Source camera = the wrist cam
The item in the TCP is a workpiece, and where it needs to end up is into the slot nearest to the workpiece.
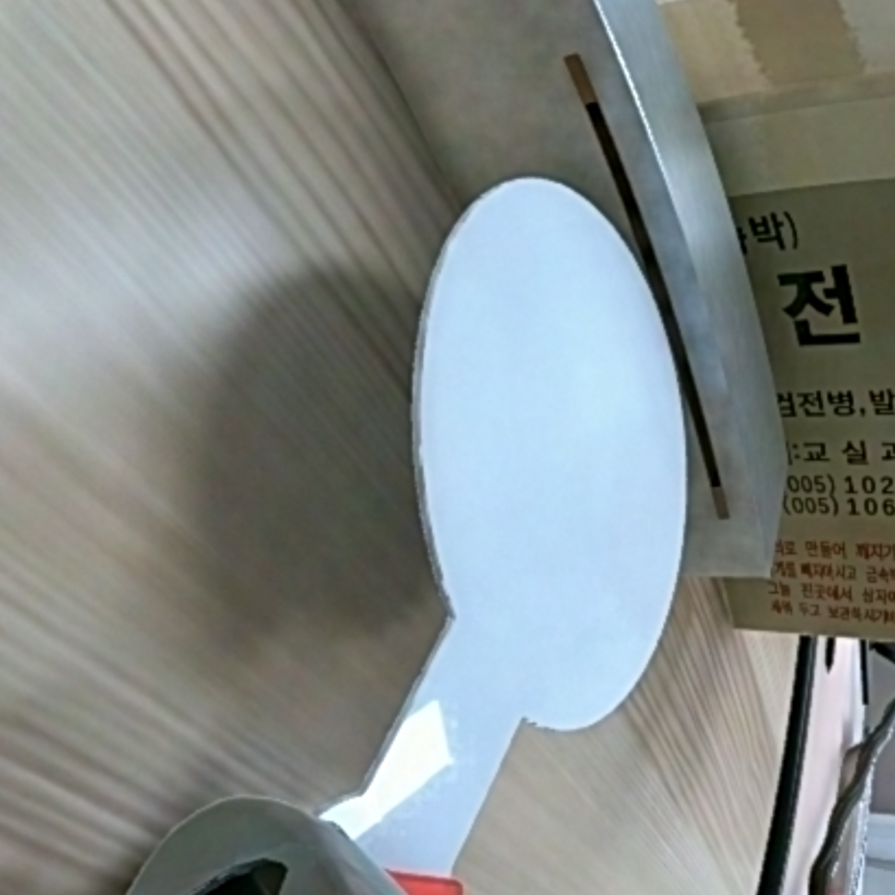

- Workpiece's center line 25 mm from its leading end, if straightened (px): (618, 387)
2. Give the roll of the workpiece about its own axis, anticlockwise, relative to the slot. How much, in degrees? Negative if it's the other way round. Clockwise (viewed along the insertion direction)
+1
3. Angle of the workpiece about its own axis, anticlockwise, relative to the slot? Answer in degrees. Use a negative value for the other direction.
+1
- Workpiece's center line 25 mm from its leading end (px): (611, 400)
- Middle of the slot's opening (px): (667, 312)
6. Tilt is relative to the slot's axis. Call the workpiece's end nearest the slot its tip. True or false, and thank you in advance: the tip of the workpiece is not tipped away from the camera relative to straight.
True
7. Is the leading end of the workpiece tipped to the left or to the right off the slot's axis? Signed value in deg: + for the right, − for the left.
0
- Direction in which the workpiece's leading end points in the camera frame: [0.44, -0.80, 0.41]
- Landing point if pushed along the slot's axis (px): (655, 297)
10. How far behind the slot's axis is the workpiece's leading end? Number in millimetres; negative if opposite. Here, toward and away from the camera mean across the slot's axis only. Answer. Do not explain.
-1.8
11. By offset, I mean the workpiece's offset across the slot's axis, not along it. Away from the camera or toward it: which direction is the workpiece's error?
Toward the camera.
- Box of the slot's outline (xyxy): [586, 103, 719, 486]
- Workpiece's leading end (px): (652, 304)
